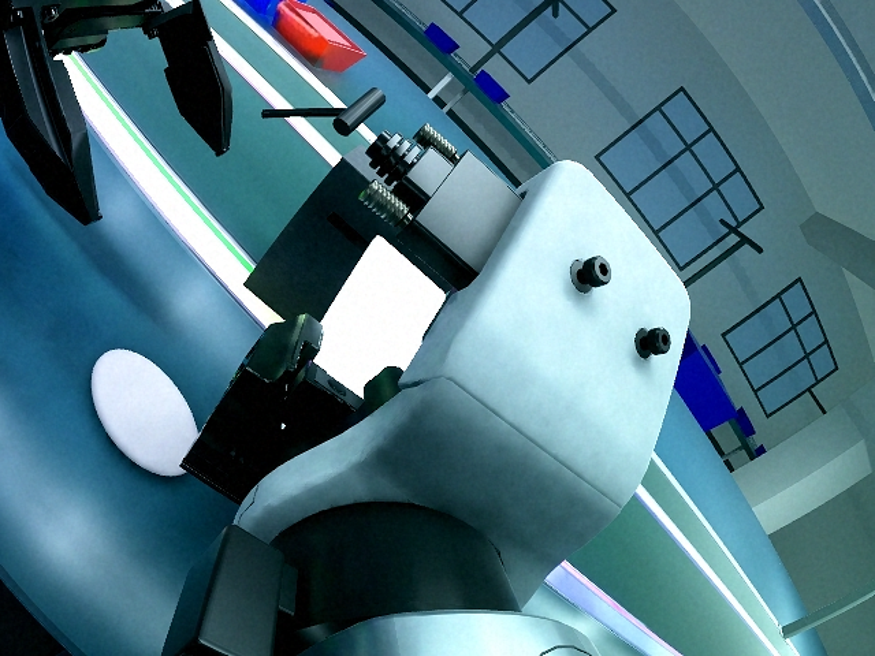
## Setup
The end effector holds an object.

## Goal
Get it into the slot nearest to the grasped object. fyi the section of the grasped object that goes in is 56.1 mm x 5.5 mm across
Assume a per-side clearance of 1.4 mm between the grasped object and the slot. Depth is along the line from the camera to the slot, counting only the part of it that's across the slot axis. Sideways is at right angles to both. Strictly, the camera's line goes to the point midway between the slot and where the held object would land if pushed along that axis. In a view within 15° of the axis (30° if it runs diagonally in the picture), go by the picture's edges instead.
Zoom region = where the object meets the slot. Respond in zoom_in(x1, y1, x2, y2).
zoom_in(280, 180, 540, 440)
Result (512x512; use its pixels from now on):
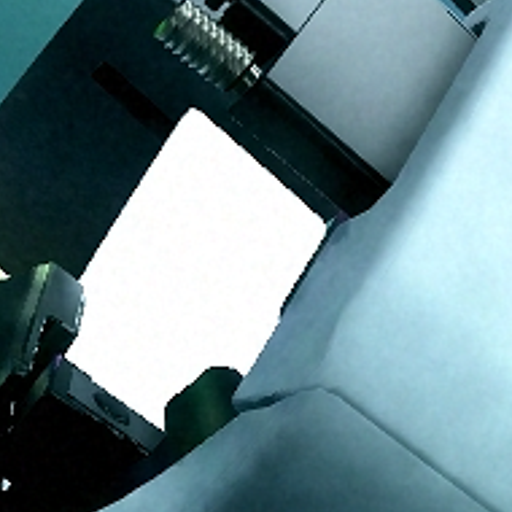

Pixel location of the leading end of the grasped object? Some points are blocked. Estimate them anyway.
(256, 170)

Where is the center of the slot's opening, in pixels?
(164, 129)

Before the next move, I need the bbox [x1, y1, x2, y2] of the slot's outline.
[91, 61, 239, 193]

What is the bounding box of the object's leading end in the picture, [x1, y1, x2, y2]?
[185, 106, 324, 231]

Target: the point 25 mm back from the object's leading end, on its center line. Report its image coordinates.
(240, 208)

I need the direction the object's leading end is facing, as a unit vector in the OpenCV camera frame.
[0.13, -0.55, 0.83]

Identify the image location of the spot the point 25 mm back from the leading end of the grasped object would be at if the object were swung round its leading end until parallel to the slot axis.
(239, 208)

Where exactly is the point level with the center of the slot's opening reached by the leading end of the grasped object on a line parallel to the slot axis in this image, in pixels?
(260, 159)

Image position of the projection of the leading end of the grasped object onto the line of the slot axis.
(157, 139)

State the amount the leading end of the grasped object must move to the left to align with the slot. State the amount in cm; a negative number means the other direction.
+3.14

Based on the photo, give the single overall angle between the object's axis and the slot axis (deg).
0
